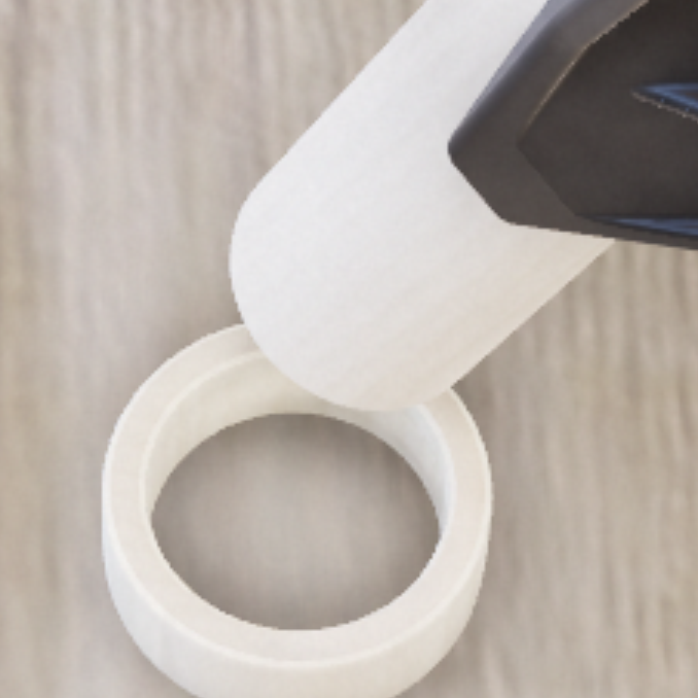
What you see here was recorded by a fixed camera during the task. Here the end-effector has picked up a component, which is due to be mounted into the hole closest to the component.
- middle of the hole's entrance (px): (297,487)
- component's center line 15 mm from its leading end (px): (414,228)
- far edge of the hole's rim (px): (306,348)
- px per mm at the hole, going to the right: 9.3
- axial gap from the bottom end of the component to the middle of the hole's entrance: 13.8 mm
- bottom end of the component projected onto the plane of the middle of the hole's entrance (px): (357,338)
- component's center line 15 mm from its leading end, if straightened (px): (366,210)
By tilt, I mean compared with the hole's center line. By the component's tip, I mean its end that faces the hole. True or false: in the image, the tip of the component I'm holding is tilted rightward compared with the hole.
False
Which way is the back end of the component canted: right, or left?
It's canted right.
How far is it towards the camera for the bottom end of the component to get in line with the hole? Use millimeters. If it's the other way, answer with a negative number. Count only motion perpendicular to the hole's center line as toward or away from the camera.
+18.5
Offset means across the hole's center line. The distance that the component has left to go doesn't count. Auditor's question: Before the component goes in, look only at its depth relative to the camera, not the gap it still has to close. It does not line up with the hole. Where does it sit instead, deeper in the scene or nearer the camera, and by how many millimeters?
Deeper in the scene, 18.5 mm
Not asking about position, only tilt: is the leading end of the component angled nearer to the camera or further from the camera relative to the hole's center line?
further
